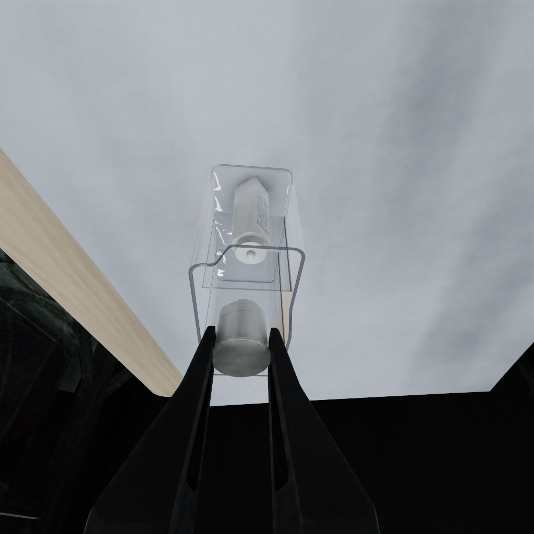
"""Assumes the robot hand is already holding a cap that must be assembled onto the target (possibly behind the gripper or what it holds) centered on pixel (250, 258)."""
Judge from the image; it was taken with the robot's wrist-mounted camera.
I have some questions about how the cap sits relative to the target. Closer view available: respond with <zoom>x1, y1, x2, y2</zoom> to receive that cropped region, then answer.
<zoom>140, 200, 330, 390</zoom>
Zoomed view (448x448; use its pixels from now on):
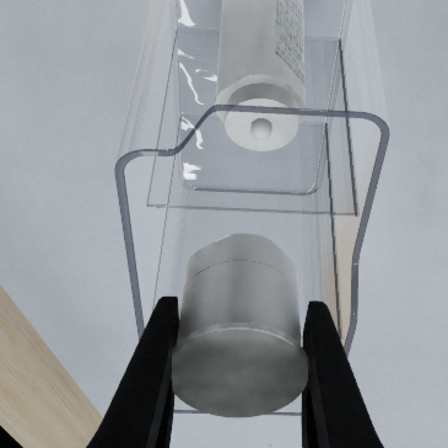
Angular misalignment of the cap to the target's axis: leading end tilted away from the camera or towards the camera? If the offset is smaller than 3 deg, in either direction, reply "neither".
away
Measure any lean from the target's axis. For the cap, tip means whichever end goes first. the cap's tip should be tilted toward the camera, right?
yes
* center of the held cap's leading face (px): (241, 274)
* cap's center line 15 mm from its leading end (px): (239, 329)
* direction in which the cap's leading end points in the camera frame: [-0.04, -0.60, 0.80]
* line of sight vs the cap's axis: 46 deg
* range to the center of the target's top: 18.7 cm
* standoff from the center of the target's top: 42.3 mm
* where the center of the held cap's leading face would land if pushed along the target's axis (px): (248, 135)
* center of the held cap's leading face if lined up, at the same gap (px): (256, 275)
